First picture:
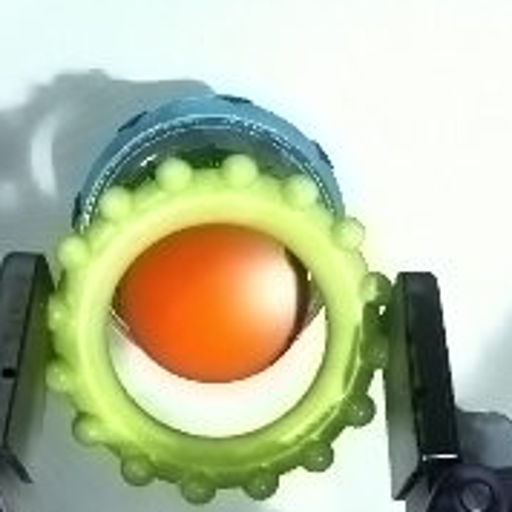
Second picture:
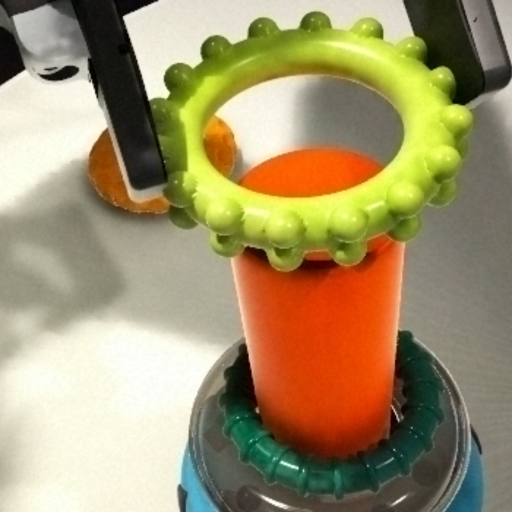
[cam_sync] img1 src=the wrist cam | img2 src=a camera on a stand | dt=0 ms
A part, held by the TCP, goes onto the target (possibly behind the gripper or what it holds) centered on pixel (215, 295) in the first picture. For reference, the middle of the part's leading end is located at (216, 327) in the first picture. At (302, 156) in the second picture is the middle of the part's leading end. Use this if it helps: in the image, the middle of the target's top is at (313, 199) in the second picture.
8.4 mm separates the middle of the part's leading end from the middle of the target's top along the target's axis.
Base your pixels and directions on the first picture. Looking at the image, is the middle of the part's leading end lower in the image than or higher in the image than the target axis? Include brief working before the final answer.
Leading end at (216, 327), target at (215, 295)
Gap along the axis ≈ 8.4 mm
Pushed straight on, it lands at (215, 318)
Its miss has a component of 22.6 px toward the bottom of the picture
Scale that way ≈ 4.66 px/mm
Offset = 22.6 / 4.66 = 4.8 mm
Final answer: lower
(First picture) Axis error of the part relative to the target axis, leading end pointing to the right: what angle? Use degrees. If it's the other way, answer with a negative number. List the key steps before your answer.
Leading end at (216, 327)
10 mm back along its center line: (217, 335)
If it were straight, that would be at (217, 339)
The difference has a component of 0.3 px to the right
At about 5.39 px/mm, that's 0.3 / 5.39 = 0.1 mm
Its tail end leans asin(0.1 / 10) = 1° that way, so its leading end points to the left
Final answer: -1
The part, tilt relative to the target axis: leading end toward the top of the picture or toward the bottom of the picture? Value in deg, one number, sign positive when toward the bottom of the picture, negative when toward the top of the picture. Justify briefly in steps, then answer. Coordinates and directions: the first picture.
Leading end at (216, 327)
10 mm back along its center line: (217, 335)
If it were straight, that would be at (217, 339)
The difference has a component of 4.1 px toward the top of the picture
At about 5.16 px/mm, that's 4.1 / 5.16 = 0.8 mm
Its tail end leans asin(0.8 / 10) = 5° that way, so its leading end points toward the bottom of the picture
Final answer: 5
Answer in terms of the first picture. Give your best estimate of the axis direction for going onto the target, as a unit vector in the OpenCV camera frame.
[0.00, 0.00, 1.00]
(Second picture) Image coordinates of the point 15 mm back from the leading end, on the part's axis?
(301, 102)
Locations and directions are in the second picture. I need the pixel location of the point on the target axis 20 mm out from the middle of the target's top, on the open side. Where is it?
(309, 125)
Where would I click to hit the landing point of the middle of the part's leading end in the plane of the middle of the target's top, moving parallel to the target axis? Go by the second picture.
(304, 186)
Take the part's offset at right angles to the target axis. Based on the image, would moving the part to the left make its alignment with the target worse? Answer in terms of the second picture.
Yes
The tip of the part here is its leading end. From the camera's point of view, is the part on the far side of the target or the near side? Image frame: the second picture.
The far side
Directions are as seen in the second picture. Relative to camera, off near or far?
Far
